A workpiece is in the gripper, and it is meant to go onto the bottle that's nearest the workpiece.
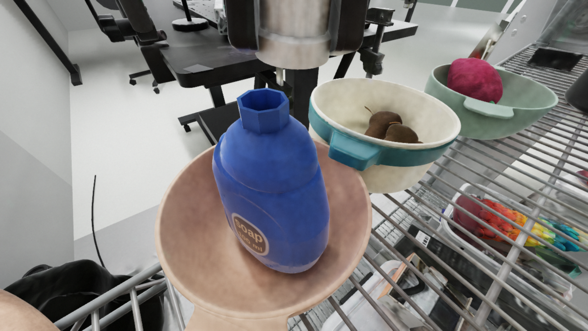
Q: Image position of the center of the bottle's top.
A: [262, 98]

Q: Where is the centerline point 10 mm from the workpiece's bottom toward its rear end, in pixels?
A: [294, 18]

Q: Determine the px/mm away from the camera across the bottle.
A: 1.3

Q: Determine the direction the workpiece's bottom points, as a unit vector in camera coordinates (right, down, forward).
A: [-0.07, 0.68, 0.73]

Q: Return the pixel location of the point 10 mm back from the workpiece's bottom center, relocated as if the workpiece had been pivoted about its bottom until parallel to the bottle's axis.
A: [292, 18]

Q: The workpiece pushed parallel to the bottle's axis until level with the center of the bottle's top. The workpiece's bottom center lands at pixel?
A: [292, 95]

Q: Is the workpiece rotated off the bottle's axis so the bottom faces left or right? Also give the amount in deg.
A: Left, 4°

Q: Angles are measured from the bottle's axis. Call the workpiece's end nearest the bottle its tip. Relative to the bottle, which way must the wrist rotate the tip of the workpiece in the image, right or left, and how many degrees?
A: Right, 4 degrees

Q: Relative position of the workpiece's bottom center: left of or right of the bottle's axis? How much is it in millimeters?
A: Right, 11 mm

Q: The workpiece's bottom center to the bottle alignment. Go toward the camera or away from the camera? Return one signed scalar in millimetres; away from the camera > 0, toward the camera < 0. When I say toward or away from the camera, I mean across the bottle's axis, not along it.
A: -2

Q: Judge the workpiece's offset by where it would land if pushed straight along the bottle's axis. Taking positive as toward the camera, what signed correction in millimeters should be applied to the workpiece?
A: +2 mm
